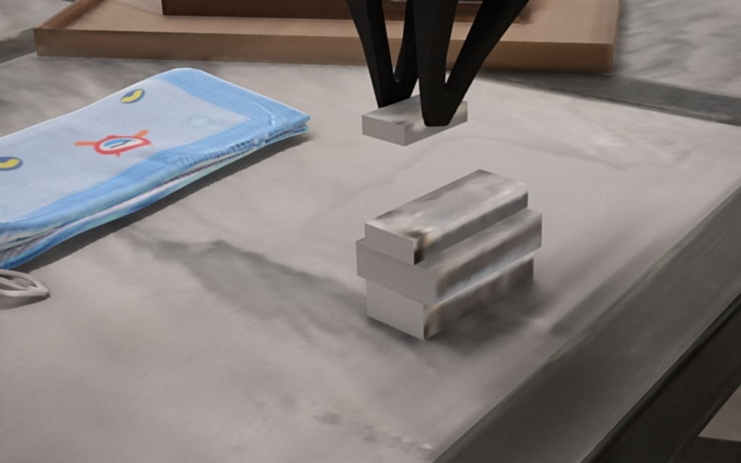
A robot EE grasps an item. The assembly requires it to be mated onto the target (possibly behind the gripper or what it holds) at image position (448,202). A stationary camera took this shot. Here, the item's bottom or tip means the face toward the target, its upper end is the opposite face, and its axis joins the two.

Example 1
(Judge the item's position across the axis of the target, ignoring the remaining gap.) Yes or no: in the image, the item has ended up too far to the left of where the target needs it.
Yes
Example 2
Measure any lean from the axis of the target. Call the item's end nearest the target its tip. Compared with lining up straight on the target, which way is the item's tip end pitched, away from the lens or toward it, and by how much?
Toward the lens, 2°
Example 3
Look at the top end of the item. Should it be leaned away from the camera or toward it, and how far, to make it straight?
Toward the camera, 2 degrees
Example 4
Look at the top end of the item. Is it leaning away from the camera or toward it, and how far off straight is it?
Away from the camera, 2 degrees
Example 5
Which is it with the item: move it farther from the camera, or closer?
Move it closer to the camera, 6 mm.
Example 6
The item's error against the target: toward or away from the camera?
Away
